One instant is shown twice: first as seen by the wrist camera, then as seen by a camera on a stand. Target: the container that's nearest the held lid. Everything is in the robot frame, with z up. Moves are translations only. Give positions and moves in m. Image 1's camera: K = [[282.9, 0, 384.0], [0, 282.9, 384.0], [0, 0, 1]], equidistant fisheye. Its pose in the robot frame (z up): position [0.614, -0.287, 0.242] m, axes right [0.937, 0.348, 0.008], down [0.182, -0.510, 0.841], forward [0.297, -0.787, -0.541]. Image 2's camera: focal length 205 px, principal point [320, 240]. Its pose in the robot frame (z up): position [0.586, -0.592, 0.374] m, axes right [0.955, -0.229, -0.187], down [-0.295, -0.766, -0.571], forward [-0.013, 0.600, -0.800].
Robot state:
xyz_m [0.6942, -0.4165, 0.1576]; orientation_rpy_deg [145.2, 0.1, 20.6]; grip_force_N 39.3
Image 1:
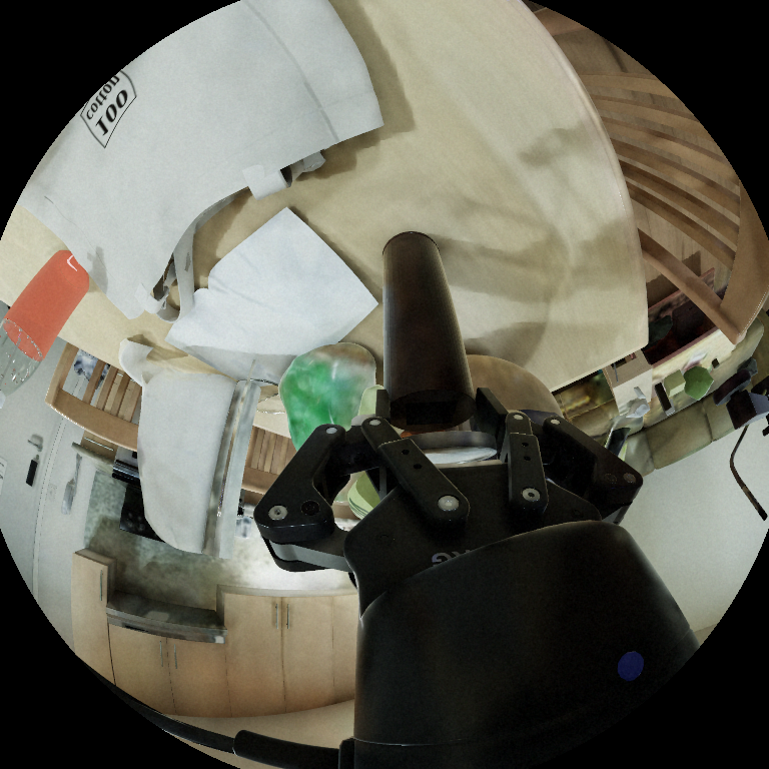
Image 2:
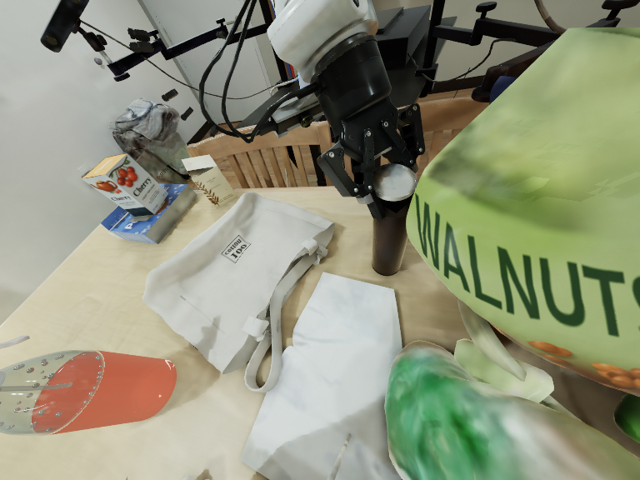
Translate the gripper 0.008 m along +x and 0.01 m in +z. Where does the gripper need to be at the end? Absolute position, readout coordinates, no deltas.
[0.7022, -0.4165, 0.1676]
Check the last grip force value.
39.3 N
